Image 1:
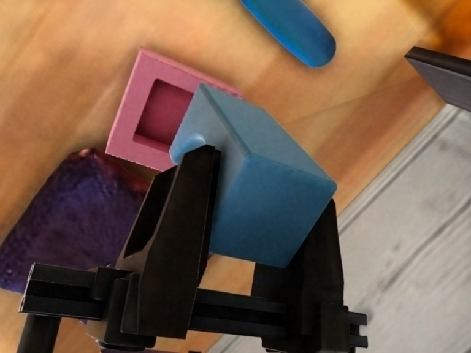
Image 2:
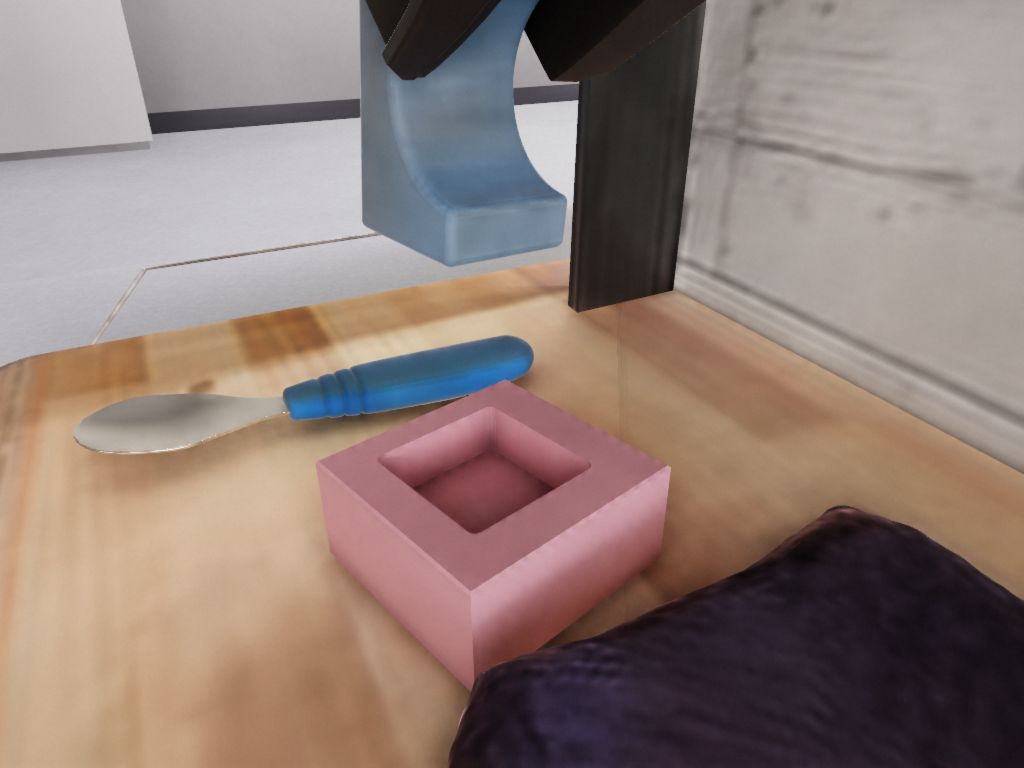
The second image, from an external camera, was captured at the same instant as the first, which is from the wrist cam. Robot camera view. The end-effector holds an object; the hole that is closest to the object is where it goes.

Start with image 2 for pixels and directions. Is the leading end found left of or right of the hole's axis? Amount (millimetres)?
left, 2.8 mm
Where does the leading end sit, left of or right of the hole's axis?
left
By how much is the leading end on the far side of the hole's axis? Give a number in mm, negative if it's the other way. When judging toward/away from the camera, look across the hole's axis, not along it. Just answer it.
16.7
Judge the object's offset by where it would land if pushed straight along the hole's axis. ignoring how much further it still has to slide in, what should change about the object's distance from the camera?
make it closer
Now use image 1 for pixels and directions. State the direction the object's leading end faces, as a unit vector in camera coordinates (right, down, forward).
[-0.27, -0.49, 0.83]
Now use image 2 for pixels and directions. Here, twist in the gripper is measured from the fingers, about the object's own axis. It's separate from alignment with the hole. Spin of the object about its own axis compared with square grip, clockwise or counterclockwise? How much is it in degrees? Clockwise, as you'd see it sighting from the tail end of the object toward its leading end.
0 degrees
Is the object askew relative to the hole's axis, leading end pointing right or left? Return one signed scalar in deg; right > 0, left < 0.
-5
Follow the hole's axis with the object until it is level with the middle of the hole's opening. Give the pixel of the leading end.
(469, 421)
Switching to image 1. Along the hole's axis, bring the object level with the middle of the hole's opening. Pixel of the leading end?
(201, 101)
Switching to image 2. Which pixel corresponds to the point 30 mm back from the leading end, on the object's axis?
(470, 78)
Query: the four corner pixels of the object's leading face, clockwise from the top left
(359, 226), (472, 211), (565, 248), (448, 270)
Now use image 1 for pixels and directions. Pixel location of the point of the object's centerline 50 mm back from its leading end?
(257, 198)
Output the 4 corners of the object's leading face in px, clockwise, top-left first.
(199, 80), (266, 108), (232, 172), (167, 151)
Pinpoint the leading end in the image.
(217, 129)
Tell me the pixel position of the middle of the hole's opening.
(175, 122)
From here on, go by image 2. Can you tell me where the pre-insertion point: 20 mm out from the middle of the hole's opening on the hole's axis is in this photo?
(480, 379)
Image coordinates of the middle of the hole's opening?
(483, 462)
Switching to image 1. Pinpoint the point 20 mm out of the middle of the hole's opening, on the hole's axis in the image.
(178, 135)
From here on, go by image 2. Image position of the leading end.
(461, 237)
